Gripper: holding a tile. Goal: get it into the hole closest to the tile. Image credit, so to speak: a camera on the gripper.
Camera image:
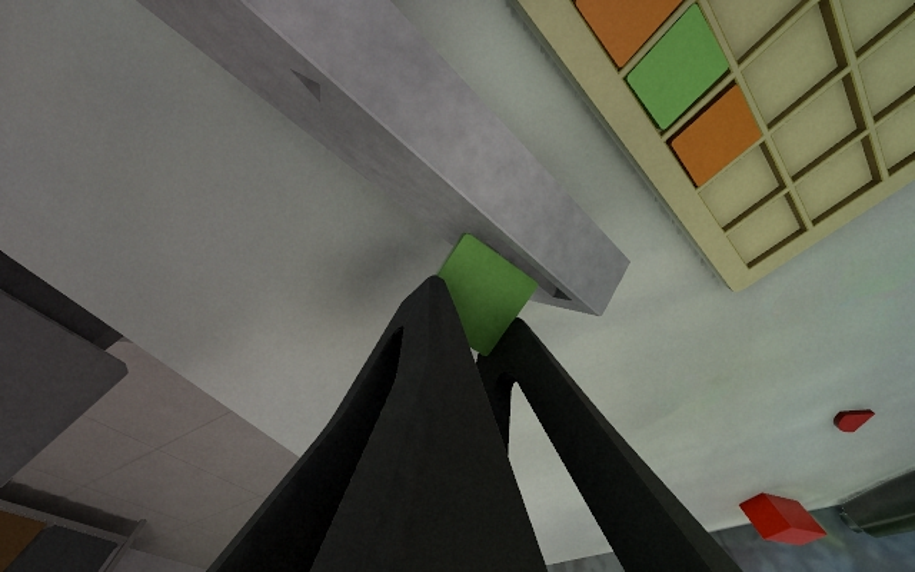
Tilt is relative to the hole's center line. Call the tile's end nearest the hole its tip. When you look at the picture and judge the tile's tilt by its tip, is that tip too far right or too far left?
The tip is too far right.

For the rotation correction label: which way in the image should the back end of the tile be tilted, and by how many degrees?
Right, 4°

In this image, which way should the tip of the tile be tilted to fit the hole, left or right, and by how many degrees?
Left, 4 degrees

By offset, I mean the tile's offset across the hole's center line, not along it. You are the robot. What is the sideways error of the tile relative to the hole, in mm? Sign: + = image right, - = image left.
-8.3 mm

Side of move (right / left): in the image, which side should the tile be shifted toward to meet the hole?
Right

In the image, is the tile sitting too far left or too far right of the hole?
Left

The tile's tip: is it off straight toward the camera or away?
Toward, by 13°.

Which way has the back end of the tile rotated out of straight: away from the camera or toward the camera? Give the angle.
Away from the camera, 13°

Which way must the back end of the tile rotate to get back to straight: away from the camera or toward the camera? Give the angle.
Toward the camera, 13°

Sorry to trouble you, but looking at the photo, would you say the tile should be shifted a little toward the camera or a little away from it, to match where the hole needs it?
away

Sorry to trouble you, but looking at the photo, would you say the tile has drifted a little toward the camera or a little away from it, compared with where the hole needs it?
toward

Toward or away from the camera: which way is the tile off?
Toward the camera
